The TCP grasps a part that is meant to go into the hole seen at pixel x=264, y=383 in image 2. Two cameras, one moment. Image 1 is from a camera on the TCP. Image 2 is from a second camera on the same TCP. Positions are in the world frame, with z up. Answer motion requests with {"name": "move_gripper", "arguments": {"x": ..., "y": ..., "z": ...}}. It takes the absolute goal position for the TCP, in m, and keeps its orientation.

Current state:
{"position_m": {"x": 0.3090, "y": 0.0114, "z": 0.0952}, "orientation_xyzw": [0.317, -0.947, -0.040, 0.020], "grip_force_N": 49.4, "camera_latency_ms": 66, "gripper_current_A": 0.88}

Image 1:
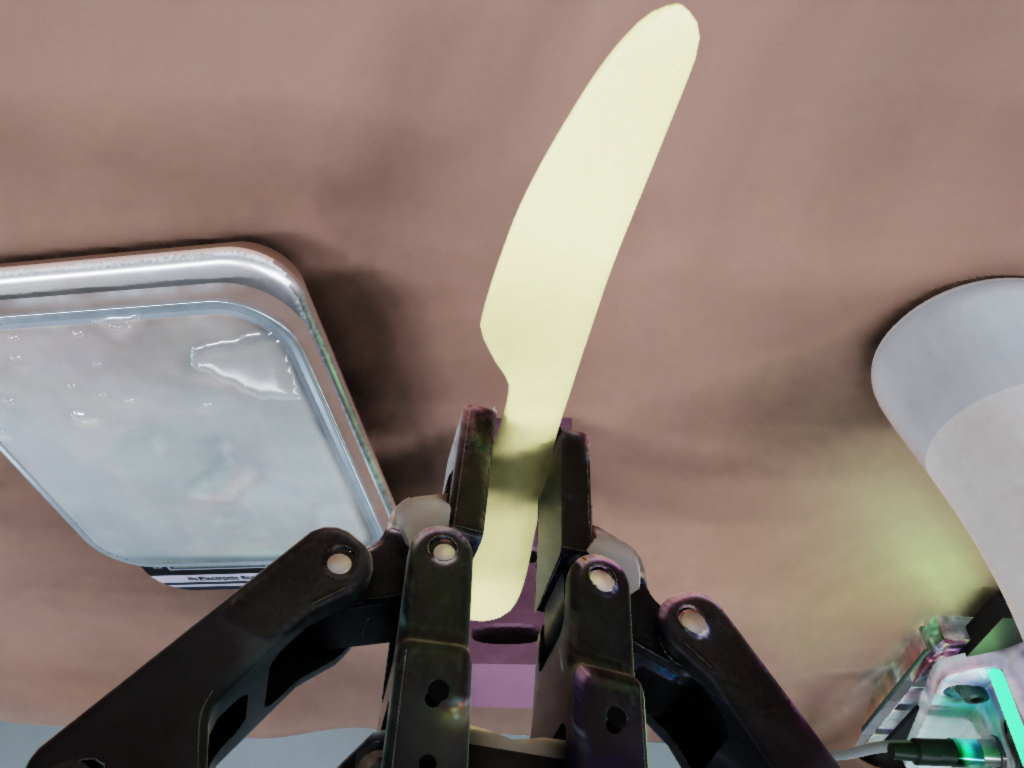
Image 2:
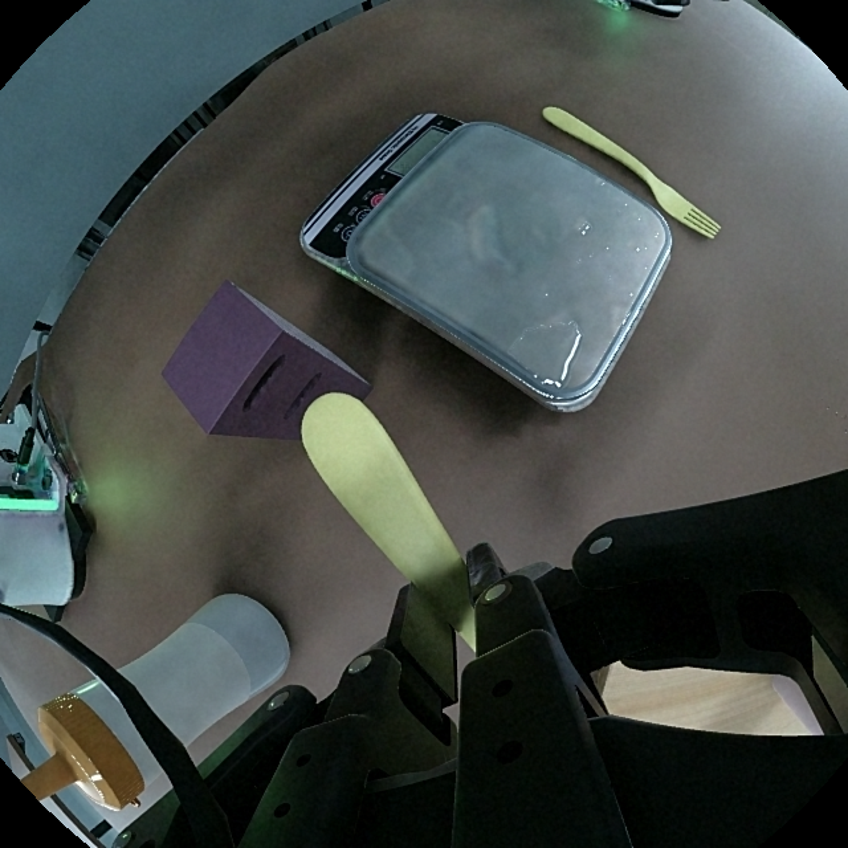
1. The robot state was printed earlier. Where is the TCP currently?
{"x": 0.3090, "y": 0.0114, "z": 0.0952}
